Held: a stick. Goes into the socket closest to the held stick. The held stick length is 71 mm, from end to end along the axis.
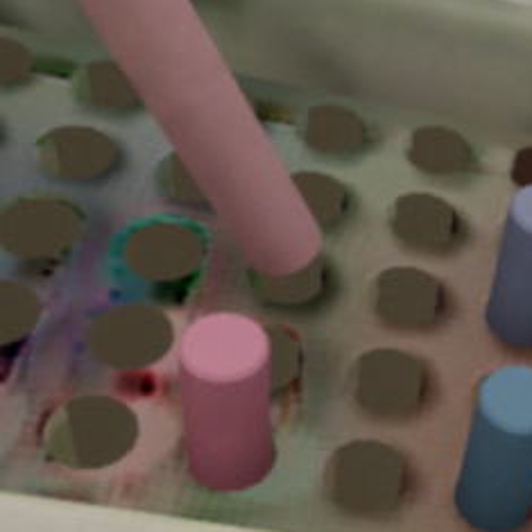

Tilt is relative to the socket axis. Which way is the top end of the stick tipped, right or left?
It's tipped left.

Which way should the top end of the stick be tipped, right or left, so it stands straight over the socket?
It should be tipped right.

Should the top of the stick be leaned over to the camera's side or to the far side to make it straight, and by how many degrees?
To the far side, 3.3 degrees.
